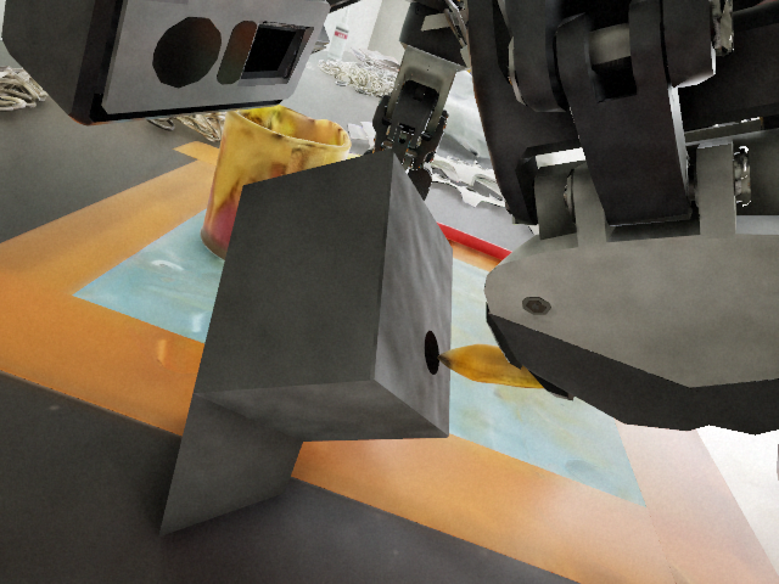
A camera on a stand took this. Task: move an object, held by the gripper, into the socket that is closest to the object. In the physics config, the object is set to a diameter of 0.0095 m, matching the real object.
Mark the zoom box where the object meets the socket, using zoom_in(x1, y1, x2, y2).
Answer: zoom_in(380, 260, 550, 430)
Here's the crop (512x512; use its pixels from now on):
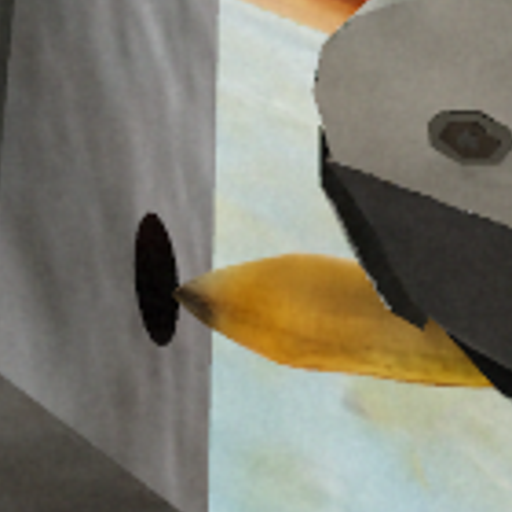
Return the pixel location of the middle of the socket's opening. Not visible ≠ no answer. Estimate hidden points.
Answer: (157,279)
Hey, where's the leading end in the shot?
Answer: (172,292)
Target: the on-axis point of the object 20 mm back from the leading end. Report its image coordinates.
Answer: (398,325)
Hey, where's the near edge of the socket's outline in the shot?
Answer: (134,281)
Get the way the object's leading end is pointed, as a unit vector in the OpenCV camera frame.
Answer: [-0.86, -0.07, 0.50]
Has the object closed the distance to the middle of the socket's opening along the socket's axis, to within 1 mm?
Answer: Yes
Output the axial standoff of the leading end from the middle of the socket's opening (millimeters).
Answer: 0.8 mm
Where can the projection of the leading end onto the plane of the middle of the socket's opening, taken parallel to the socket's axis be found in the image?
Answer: (163,293)
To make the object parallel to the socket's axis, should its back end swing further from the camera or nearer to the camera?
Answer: Further
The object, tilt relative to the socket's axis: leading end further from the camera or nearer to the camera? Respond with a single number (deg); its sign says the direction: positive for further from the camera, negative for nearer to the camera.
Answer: 7
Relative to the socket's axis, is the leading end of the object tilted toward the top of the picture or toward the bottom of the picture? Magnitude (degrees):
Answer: Up, 12°
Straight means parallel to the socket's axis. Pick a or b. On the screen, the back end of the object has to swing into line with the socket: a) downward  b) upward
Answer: b
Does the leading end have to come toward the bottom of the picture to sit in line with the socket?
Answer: No
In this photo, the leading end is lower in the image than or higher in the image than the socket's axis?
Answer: Lower
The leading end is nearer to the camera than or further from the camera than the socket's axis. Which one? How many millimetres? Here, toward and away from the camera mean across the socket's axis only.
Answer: Further, 1.2 mm
